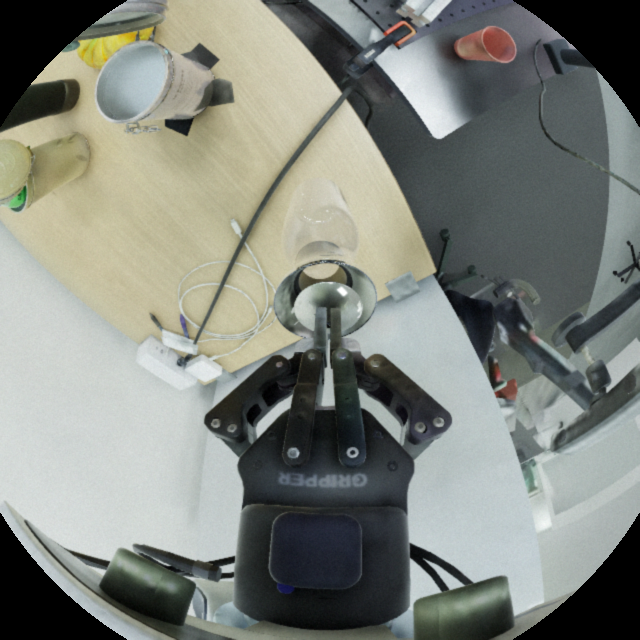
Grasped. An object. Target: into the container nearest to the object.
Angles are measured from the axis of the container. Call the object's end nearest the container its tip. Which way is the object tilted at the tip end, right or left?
Right

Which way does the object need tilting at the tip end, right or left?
Left

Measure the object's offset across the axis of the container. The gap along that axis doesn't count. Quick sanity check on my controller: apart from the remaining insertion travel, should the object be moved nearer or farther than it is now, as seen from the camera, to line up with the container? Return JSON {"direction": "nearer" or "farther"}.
{"direction": "farther"}

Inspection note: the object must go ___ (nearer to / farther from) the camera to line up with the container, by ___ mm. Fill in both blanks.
Farther from, 4.2 mm

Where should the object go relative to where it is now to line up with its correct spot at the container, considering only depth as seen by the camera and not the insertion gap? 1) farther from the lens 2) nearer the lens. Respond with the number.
1

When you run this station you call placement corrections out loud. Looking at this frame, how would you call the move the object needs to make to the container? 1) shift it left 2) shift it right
1

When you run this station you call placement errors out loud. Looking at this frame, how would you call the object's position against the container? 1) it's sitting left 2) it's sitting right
2
